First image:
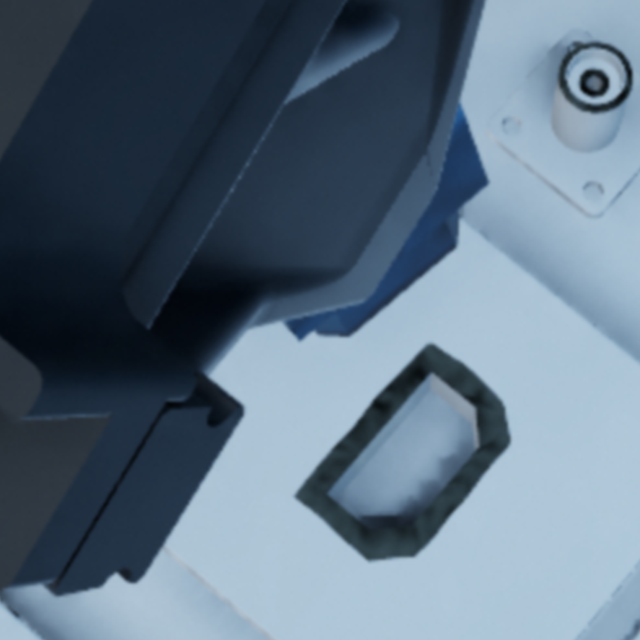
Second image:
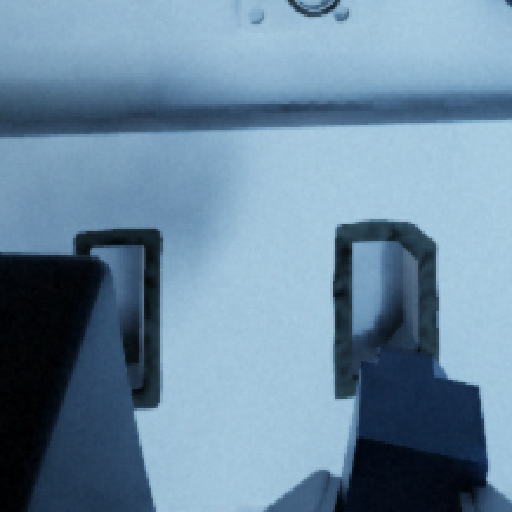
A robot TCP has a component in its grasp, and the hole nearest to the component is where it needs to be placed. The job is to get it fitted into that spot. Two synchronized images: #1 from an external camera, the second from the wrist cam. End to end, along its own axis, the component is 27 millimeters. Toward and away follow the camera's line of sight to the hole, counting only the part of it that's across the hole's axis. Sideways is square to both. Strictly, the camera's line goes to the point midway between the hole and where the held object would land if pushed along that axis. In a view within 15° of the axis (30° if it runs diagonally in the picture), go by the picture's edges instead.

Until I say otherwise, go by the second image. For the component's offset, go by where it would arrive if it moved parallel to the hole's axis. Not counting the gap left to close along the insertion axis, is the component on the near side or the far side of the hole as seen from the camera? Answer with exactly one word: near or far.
near
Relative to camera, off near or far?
Near
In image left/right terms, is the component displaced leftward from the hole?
Yes
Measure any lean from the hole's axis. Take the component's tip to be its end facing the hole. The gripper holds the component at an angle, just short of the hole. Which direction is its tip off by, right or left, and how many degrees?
Right, 12 degrees
